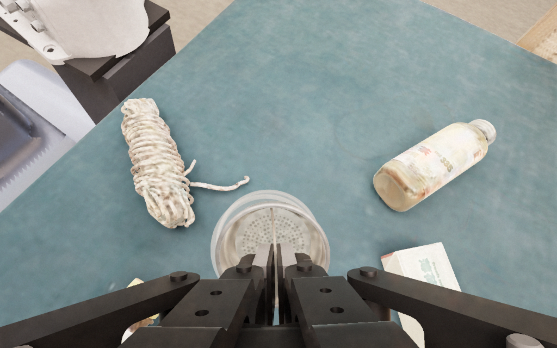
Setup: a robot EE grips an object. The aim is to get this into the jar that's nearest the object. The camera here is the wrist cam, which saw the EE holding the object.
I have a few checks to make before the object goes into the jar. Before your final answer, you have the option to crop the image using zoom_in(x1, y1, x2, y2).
zoom_in(150, 138, 360, 348)
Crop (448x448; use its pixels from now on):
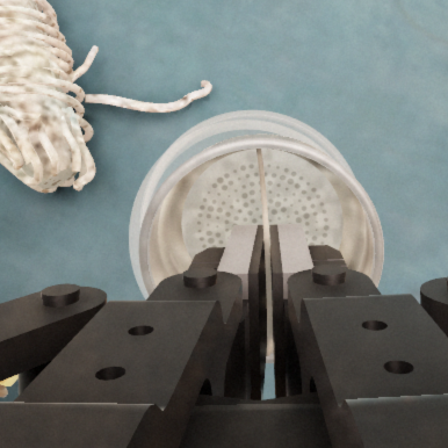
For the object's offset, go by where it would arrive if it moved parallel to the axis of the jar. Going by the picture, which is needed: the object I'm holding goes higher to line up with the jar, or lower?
higher
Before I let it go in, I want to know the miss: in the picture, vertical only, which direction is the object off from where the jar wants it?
Down
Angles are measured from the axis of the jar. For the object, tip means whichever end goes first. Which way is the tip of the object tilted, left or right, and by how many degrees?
Right, 5.7 degrees
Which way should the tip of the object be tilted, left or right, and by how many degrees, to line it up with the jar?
Left, 5.7 degrees
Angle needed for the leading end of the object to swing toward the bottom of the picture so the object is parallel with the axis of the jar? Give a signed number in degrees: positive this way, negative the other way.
+38.1
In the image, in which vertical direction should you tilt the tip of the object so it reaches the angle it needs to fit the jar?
Down
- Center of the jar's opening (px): (256, 212)
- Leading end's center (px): (262, 224)
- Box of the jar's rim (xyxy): [151, 117, 357, 321]
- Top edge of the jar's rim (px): (257, 116)
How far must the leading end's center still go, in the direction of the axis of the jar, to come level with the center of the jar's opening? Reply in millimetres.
Can't tell exactly when looking along the axis: probably 4 to 22 mm. A side view would help.
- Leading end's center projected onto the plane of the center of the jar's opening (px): (256, 237)
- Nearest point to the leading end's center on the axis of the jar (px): (262, 197)
